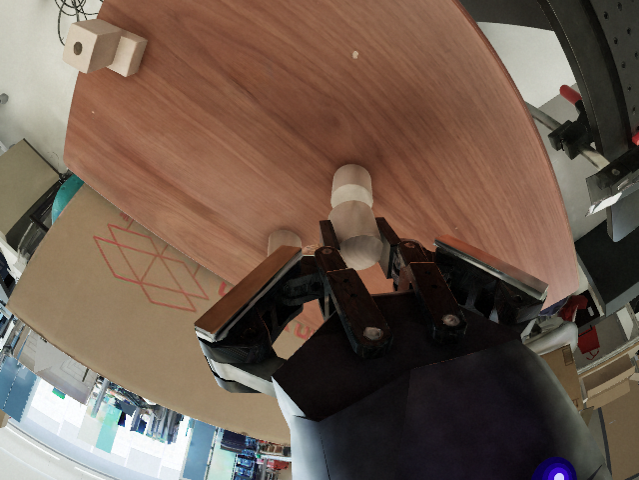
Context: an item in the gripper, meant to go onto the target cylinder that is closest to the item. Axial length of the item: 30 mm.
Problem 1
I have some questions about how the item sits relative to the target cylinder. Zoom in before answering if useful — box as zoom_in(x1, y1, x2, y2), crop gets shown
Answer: zoom_in(320, 160, 430, 270)
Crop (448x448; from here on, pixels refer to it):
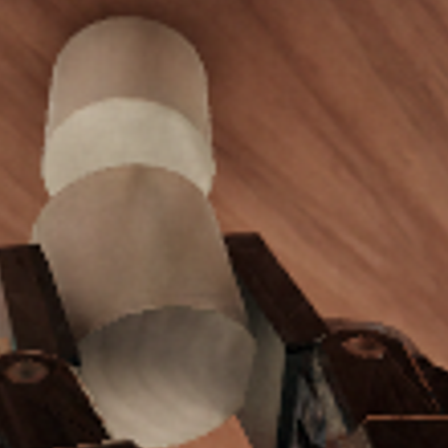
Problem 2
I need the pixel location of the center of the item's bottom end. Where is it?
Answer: [123, 238]
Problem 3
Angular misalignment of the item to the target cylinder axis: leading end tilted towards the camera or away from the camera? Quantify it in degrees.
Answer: towards, 2°
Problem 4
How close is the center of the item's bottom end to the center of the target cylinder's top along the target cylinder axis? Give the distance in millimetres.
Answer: 19.9 mm
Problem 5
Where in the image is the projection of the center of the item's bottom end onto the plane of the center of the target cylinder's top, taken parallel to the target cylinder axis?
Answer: [125, 163]
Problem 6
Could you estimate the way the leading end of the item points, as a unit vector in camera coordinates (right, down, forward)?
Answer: [-0.09, -0.70, 0.71]
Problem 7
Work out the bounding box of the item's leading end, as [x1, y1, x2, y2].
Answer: [30, 163, 215, 306]
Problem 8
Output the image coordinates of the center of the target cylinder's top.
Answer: [128, 172]
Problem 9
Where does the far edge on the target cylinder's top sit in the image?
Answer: [126, 240]
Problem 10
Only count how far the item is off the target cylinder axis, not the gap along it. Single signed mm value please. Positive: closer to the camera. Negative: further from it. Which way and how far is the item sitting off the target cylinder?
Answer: 1.9
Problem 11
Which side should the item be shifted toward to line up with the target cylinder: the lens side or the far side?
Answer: the far side
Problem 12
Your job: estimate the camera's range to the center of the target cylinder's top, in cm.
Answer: 19.2 cm
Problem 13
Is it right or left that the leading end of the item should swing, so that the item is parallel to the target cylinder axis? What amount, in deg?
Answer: right, 10°
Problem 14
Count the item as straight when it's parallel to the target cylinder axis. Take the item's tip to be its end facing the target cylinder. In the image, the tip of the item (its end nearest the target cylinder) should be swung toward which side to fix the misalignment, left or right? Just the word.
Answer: right
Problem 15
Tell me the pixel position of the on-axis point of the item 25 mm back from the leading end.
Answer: [153, 355]
